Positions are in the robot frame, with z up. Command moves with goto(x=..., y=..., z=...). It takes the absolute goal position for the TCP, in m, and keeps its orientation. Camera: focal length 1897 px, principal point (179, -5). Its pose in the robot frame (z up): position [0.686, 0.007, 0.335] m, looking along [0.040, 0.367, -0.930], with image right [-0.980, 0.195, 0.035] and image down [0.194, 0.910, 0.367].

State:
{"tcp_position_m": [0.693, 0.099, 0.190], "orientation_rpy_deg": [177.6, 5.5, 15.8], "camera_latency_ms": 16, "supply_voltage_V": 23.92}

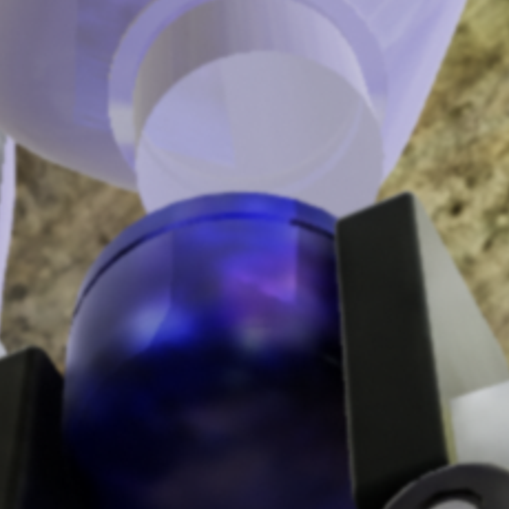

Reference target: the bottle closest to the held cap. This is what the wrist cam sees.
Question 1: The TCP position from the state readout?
[0.693, 0.099, 0.190]

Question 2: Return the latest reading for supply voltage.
23.92 V

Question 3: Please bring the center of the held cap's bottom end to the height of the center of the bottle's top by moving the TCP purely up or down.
goto(x=0.693, y=0.099, z=0.162)
